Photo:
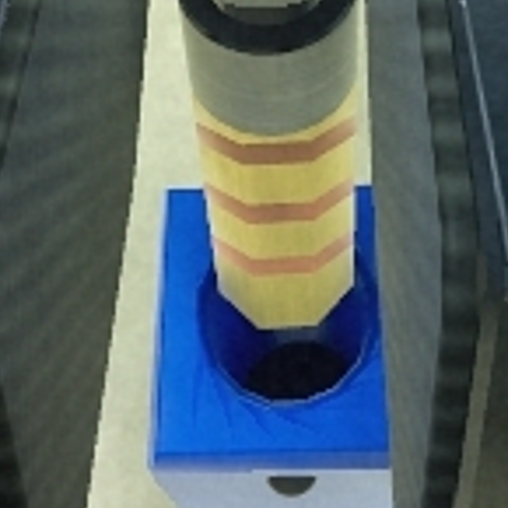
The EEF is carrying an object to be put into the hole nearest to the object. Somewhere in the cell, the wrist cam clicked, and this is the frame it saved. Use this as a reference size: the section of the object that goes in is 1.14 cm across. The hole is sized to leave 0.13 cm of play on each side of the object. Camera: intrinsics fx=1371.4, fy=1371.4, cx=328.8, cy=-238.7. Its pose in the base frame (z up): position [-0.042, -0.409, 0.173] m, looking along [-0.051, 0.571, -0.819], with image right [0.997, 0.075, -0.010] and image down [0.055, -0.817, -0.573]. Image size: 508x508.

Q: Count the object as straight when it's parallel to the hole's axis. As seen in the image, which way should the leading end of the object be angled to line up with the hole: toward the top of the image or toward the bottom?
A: top
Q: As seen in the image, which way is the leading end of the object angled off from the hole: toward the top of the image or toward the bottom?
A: bottom
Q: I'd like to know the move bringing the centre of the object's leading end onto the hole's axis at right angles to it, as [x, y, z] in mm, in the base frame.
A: [0.4, -3.1, 0.0]
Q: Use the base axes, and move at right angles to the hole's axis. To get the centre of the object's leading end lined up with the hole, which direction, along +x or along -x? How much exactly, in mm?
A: 0.4 mm +x
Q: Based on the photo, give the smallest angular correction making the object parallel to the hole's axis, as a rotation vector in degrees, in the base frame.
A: [10, 1, 0]
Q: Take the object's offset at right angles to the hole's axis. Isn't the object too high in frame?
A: Yes
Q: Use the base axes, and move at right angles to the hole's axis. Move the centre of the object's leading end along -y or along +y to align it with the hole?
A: -y
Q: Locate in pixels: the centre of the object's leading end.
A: x=285, y=262
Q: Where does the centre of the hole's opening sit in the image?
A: x=288, y=311
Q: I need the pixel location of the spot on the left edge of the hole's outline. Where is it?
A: x=202, y=312
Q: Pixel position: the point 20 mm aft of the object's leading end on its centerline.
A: x=278, y=142
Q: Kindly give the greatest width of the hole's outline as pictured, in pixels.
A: 180
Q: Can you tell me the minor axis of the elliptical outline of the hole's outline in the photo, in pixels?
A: 169
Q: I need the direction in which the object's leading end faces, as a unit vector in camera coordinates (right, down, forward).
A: [0.01, 0.71, 0.70]
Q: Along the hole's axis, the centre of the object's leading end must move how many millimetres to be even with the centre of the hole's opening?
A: Hard to tell from nearly end-on: about 0 to 10 mm. A look from the side would settle it.
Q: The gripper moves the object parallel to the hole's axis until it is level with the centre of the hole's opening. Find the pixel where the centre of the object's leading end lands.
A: x=287, y=275
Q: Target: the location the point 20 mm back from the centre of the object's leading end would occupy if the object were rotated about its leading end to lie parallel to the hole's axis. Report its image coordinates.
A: x=275, y=188
